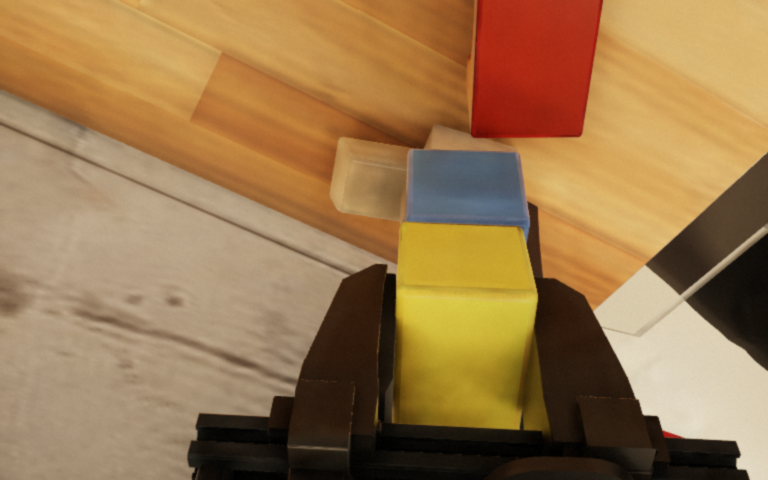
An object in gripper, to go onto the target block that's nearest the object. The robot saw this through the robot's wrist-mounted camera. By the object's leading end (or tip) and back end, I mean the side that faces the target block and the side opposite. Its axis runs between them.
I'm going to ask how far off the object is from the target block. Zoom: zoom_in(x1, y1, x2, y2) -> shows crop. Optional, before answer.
zoom_in(240, 80, 640, 480)
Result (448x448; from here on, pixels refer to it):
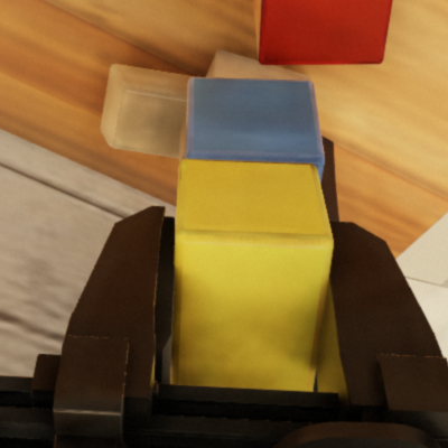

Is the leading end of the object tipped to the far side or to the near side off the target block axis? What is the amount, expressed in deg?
Far side, 11°

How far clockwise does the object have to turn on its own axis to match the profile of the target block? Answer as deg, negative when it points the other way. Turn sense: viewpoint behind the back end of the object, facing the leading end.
+1

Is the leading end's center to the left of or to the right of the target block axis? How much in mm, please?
Left, 1.7 mm

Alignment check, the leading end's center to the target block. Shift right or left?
Right

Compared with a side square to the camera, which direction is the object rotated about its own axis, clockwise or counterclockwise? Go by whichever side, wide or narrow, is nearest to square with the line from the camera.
Clockwise

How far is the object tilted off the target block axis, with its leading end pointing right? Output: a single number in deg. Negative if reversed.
0
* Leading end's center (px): x=238, y=277
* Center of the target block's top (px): x=245, y=259
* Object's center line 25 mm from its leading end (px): x=242, y=353
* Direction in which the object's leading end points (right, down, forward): [0.04, -0.51, 0.86]
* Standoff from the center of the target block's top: 5.5 mm
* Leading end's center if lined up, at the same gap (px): x=246, y=277
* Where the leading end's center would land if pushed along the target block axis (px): x=237, y=259
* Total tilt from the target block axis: 11°
